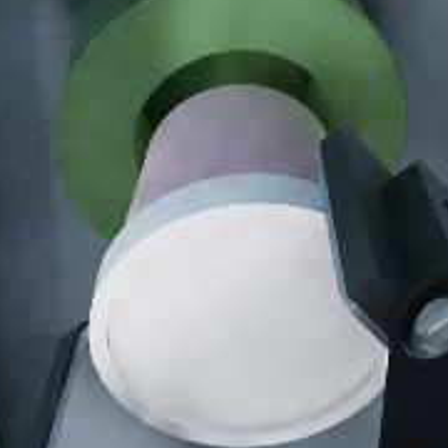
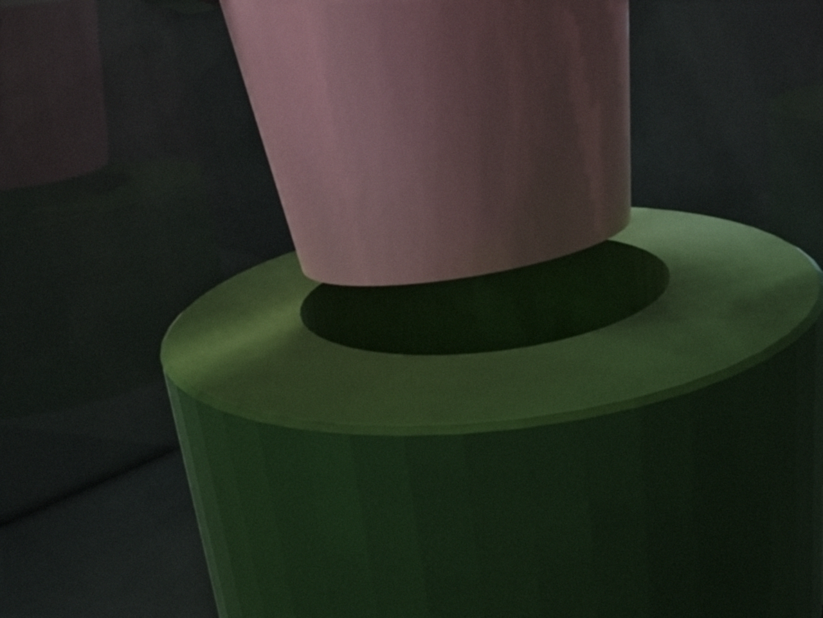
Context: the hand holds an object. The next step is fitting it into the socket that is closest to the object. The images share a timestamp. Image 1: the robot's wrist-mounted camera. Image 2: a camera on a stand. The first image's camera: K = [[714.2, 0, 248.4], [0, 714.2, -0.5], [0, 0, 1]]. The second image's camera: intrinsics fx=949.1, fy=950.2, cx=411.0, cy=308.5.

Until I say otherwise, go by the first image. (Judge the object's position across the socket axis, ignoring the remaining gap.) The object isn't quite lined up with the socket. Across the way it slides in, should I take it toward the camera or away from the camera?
toward

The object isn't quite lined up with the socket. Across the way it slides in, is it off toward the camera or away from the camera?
away

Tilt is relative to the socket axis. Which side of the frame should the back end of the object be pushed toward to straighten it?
Right
